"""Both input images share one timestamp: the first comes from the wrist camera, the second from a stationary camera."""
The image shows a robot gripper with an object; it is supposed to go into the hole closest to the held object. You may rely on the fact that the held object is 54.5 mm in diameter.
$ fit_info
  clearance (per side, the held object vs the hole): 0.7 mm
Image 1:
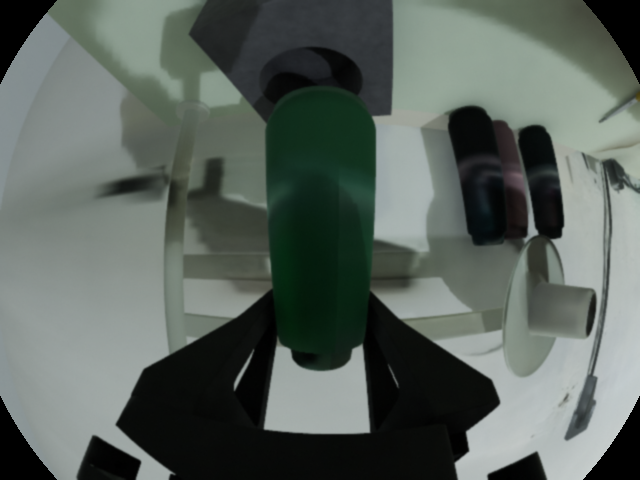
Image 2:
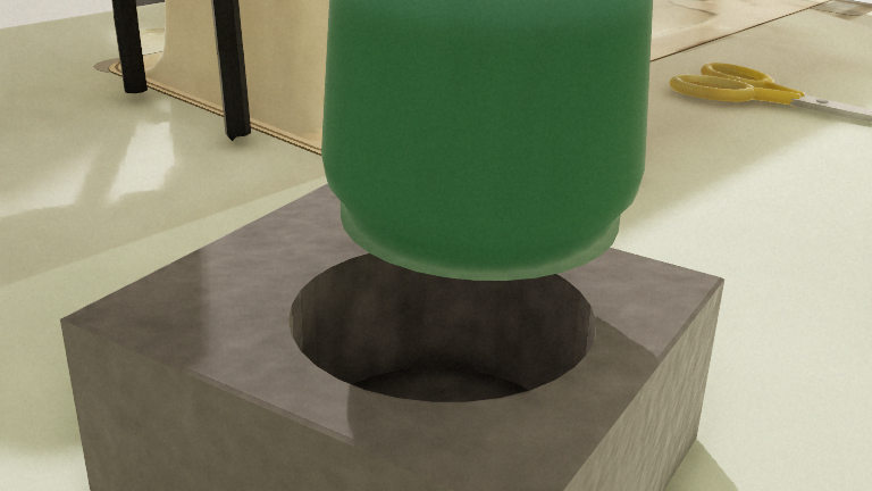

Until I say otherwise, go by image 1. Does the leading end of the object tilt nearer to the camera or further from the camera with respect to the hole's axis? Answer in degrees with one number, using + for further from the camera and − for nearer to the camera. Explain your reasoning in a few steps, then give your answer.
If it were straight, the object would be seen about 55° from end-on
It's seen about 56° from end-on
Its back end leans 56 - 55 = 1° further from the camera, so its leading end points nearer to the camera
Answer: -1
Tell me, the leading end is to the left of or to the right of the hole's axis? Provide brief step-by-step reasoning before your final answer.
Leading end at (320, 115), hole at (310, 84)
Gap along the axis ≈ 19.5 mm
Pushed straight in, it lands at (320, 88)
Its miss has a component of 9.5 px to the right
Scale that way ≈ 1.84 px/mm
Offset = 9.5 / 1.84 = 5.2 mm
Answer: right
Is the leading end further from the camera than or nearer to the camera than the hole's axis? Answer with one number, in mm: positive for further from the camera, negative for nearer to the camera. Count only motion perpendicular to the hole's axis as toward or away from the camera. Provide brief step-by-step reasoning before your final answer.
Image 1: leading end at (320, 115), hole at (310, 84)
Image 2: leading end at (479, 213), hole at (442, 312)
Let g be the gap along the axis, d the offset away from image 1's camera, and s the offset to the right in image 1
s ≈ 5.2 mm
In image 1 it looks 16.5 mm out along the axis: 0.74 g + 0.67 d - 0.02 s = 16.5
In image 2 it looks 17.6 mm out along the axis: 0.86 g - 0.35 d + 0.36 s = 17.6
Solving: g = 19.6 mm, d = 3.2 mm
Answer: 3.2
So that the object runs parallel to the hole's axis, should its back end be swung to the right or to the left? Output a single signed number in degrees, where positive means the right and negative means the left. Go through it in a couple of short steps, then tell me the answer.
Leading end at (320, 115)
50 mm back along its center line: (321, 208)
If it were straight, that would be at (321, 208)
The difference has a component of 0.7 px to the left
At about 2.21 px/mm, that's 0.7 / 2.21 = 0.3 mm
Its back end leans asin(0.3 / 50) = 0° that way
Answer: 0
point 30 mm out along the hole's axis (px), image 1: (310, 129)
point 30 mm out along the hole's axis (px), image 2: (447, 159)
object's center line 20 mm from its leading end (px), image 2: (484, 105)
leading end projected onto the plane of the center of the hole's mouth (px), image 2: (474, 309)
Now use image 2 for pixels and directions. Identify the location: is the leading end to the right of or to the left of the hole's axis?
right
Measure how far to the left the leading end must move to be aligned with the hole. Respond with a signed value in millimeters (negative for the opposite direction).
5.9
